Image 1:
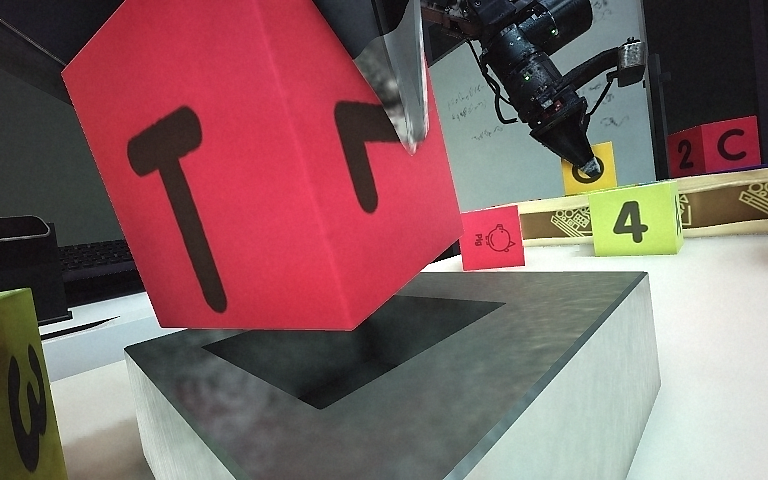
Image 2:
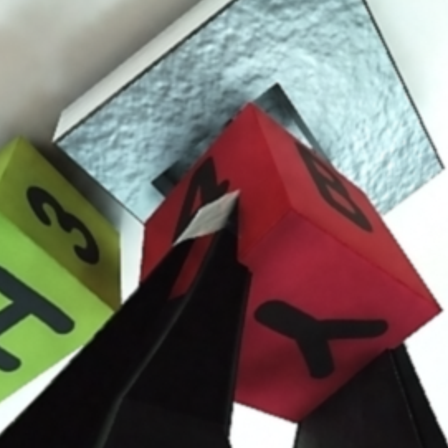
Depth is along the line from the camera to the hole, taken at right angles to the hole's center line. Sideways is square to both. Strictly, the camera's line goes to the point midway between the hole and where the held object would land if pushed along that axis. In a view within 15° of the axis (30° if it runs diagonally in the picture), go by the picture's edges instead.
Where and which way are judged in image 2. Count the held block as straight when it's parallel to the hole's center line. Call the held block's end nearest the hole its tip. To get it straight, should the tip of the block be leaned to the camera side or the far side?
Lean it 2° to the far side.
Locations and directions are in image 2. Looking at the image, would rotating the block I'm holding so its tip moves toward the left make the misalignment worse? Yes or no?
No
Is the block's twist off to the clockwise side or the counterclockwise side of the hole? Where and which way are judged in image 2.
counterclockwise
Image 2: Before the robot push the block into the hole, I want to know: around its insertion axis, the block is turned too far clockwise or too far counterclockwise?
Too far counterclockwise
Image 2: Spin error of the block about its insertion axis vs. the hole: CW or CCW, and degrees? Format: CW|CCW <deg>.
CCW 15
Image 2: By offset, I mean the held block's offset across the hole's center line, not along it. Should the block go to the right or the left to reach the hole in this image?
The right
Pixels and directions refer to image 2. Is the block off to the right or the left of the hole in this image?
The left
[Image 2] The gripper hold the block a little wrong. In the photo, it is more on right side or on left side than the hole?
Left side
